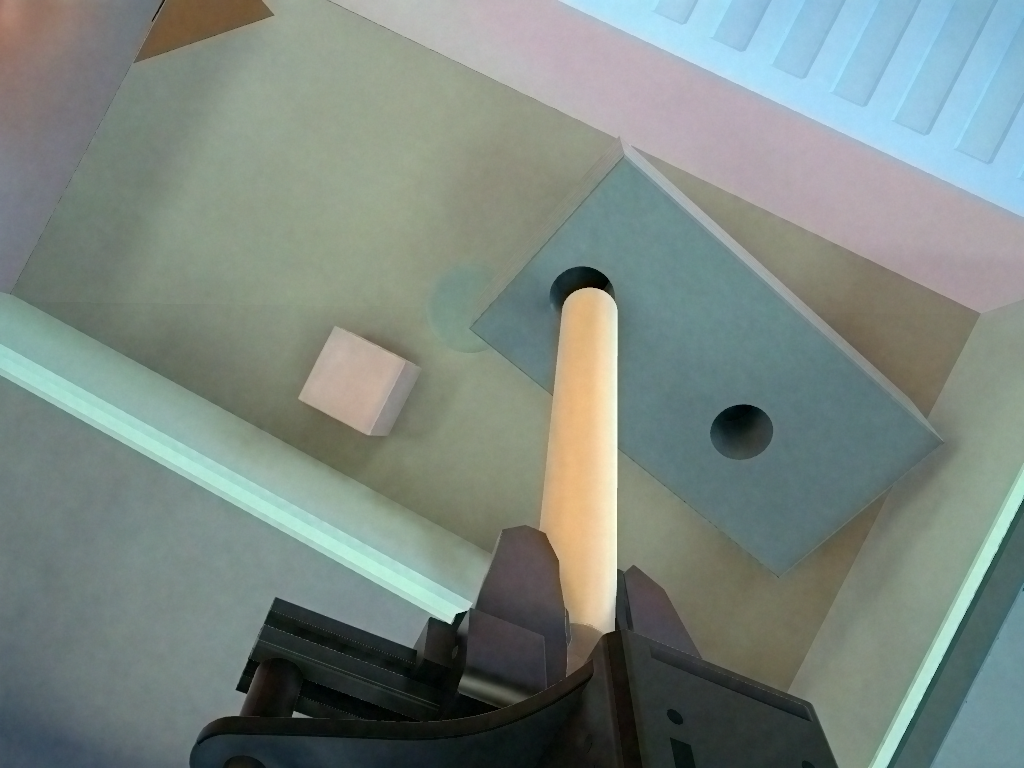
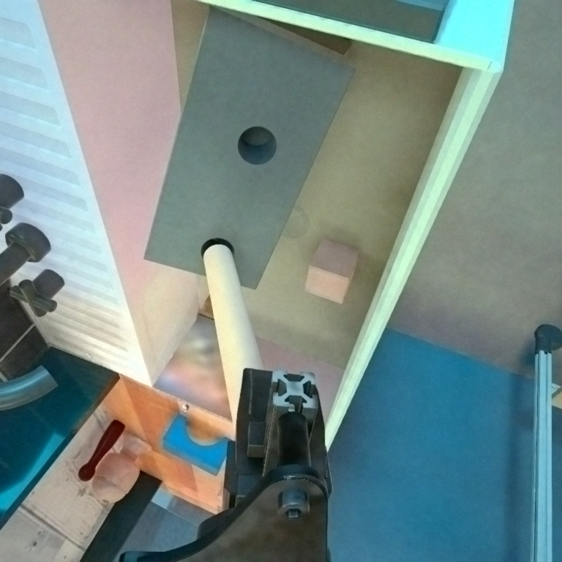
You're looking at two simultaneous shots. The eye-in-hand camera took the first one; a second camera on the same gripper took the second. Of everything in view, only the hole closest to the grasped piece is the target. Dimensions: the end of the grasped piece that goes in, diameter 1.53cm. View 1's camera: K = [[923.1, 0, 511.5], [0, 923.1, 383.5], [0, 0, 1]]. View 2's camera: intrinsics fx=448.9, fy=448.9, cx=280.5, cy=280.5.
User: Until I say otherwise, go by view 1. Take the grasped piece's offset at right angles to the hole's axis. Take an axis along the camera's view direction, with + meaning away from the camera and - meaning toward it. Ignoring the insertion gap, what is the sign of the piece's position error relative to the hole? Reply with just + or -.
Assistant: +
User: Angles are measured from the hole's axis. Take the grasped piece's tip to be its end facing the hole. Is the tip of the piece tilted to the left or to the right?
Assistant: The tip is tilted to the right.
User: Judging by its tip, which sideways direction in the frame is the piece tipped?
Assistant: Right
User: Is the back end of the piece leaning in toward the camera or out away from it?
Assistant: away
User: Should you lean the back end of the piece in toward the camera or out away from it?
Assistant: toward
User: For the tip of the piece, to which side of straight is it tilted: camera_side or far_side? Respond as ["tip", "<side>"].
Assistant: ["tip", "camera_side"]
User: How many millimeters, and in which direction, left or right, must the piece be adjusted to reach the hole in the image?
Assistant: 2.0 mm, left
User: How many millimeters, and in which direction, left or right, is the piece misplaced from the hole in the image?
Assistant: 2.0 mm, right
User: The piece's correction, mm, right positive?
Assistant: -2.0 mm
